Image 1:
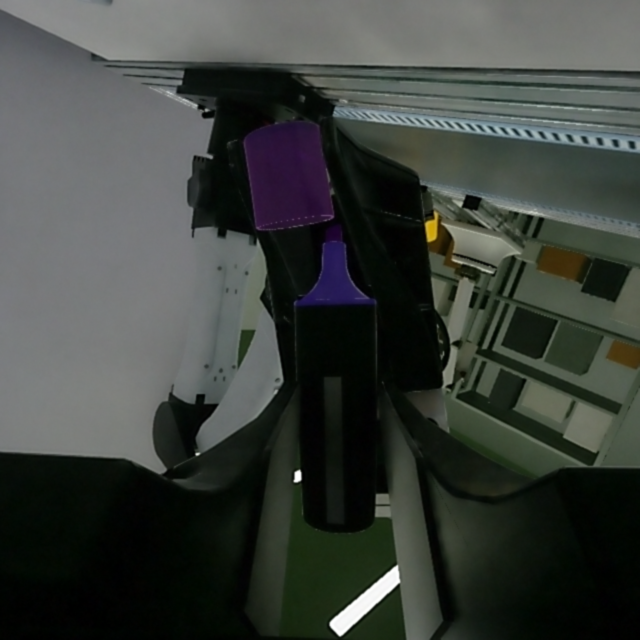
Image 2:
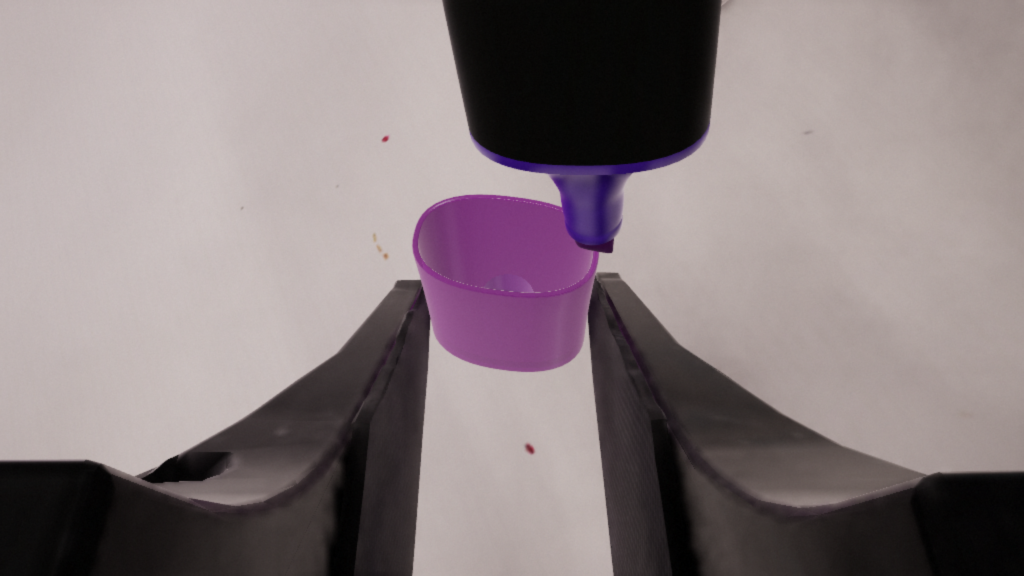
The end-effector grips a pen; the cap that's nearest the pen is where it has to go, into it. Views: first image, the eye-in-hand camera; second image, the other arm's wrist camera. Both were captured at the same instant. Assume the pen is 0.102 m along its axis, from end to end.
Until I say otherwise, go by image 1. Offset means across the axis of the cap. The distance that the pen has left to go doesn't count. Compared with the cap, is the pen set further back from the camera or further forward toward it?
Further forward
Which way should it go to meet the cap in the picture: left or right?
Left
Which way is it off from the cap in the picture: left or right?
Right
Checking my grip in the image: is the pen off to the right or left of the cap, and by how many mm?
Right, 13.0 mm
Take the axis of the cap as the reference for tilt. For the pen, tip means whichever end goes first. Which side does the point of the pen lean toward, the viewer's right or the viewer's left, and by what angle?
The viewer's right, 7.4°
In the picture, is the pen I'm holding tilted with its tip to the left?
No
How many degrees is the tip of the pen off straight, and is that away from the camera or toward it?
5.2°, away from the camera
